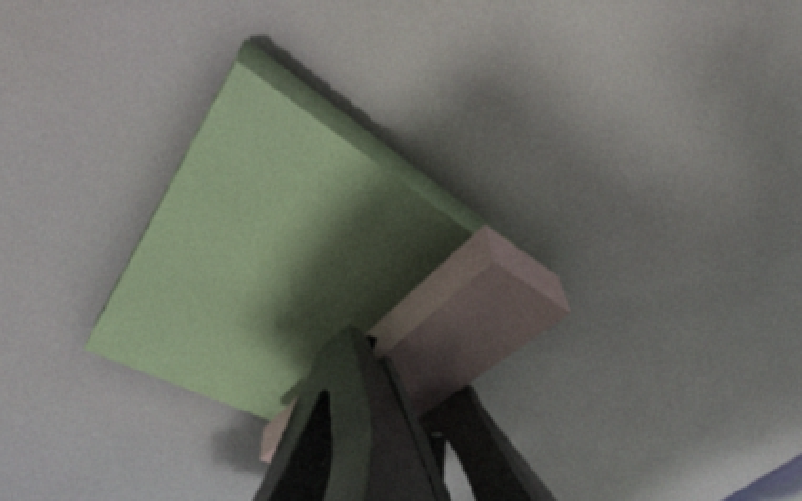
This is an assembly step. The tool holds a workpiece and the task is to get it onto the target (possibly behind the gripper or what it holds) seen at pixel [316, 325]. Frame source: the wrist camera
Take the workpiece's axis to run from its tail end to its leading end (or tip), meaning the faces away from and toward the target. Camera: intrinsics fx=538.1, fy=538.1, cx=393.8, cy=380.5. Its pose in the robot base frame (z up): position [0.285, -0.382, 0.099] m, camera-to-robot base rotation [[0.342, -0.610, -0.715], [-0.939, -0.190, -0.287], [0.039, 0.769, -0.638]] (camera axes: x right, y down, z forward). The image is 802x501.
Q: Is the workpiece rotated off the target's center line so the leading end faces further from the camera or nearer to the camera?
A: Nearer

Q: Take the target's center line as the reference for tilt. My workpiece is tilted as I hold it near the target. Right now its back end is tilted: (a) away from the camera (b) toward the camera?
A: a

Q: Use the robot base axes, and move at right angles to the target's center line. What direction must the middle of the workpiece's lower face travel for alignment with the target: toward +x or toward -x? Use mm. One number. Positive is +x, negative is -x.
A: -2.3

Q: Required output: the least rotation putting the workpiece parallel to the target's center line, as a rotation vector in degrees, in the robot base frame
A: [-2, 3, 0]

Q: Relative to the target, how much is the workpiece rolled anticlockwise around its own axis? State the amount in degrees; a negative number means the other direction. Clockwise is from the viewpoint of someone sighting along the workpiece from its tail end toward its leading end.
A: 0.5

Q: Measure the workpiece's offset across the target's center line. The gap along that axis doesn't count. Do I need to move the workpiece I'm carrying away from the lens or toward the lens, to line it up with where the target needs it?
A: I need to move it toward the lens.

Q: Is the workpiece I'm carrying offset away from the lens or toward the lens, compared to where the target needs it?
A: It's offset away from the lens.

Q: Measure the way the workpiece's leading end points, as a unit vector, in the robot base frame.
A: [0.05, 0.03, -1.00]

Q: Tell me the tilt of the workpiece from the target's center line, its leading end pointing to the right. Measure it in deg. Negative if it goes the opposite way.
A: -0.9

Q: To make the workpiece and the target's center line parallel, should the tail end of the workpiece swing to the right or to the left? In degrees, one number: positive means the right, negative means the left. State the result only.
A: -0.9

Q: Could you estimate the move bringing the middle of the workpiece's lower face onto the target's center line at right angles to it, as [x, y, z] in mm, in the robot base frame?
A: [-2.3, 15.6, 0.0]

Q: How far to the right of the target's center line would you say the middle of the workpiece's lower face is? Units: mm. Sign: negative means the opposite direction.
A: 15.6

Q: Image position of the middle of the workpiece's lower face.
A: x=388, y=364

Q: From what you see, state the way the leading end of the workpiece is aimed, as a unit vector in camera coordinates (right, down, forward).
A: [-0.05, -0.80, 0.59]

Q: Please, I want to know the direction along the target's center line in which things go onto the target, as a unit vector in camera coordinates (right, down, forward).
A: [-0.04, -0.77, 0.64]

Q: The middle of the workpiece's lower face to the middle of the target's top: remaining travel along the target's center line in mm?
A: 9.3 mm

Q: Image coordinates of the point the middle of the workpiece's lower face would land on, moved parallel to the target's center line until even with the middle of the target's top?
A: x=386, y=333
